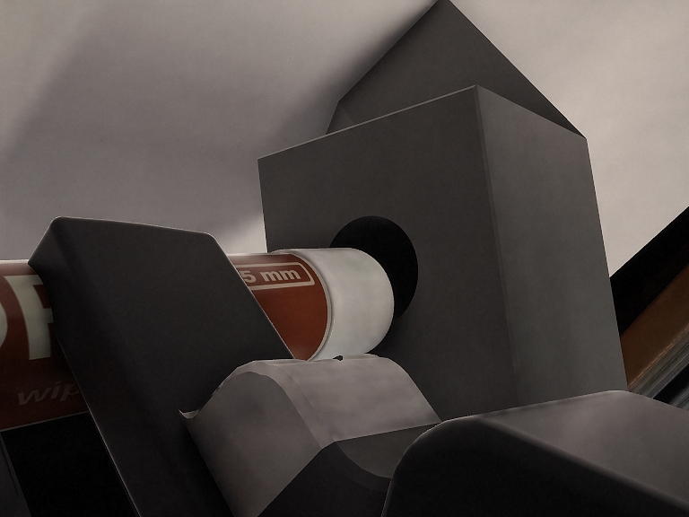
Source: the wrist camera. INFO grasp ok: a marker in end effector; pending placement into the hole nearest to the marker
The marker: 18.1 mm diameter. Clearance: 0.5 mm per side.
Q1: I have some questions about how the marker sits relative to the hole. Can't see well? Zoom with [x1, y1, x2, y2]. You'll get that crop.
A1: [220, 140, 550, 470]
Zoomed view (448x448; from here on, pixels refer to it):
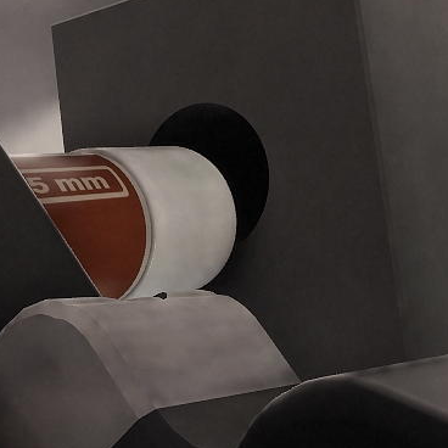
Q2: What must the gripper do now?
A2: Tilt the marker's back end 4° up in the image, pivoting on its leading end. Move the marker 5.0 mm up in the image and 2.4 mm toward the camera. Then guide it straight in.
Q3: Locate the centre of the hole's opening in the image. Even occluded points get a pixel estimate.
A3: (202, 179)
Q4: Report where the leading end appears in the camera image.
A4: (174, 219)
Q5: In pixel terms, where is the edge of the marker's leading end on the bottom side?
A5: (175, 292)
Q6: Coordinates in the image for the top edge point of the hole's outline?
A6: (204, 102)
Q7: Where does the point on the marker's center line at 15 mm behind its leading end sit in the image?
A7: (99, 228)
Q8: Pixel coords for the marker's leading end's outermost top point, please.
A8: (174, 146)
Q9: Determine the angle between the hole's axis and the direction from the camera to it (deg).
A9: 34°
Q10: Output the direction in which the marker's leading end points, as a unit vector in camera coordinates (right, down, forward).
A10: [0.56, -0.02, 0.82]
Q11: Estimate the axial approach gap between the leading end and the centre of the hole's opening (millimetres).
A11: 2.3 mm
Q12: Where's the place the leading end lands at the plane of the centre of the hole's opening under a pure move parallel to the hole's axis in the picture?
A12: (185, 219)
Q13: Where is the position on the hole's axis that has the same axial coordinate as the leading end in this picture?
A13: (191, 179)
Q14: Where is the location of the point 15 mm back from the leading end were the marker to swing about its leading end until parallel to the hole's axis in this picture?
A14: (97, 219)
